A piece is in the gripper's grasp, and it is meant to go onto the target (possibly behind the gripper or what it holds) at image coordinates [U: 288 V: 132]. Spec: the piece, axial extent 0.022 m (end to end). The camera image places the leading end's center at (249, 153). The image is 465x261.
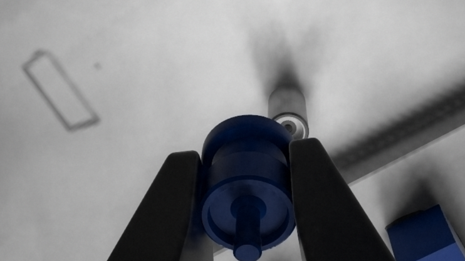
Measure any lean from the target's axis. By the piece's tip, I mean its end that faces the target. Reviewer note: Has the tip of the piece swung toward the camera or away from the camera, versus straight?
The tip has swung 9.8° toward the camera.
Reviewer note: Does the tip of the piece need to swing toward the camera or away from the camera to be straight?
The tip needs to swing 9.8° away from the camera.
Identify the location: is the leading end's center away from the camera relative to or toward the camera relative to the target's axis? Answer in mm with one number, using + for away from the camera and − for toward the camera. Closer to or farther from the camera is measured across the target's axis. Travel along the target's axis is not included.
-10.0
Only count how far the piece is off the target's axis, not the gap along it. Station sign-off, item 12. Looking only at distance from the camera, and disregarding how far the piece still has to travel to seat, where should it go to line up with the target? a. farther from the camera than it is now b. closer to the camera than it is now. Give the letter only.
a
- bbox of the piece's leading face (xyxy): [202, 112, 297, 191]
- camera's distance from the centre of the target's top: 14.1 cm
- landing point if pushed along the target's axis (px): (255, 84)
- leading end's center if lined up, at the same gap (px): (291, 212)
